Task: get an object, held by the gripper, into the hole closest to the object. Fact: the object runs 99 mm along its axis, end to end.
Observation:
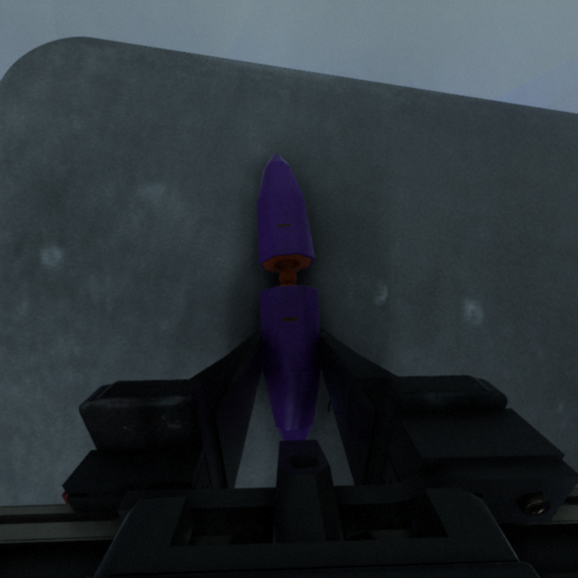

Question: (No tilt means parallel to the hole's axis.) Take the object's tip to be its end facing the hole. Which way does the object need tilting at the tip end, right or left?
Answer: Left
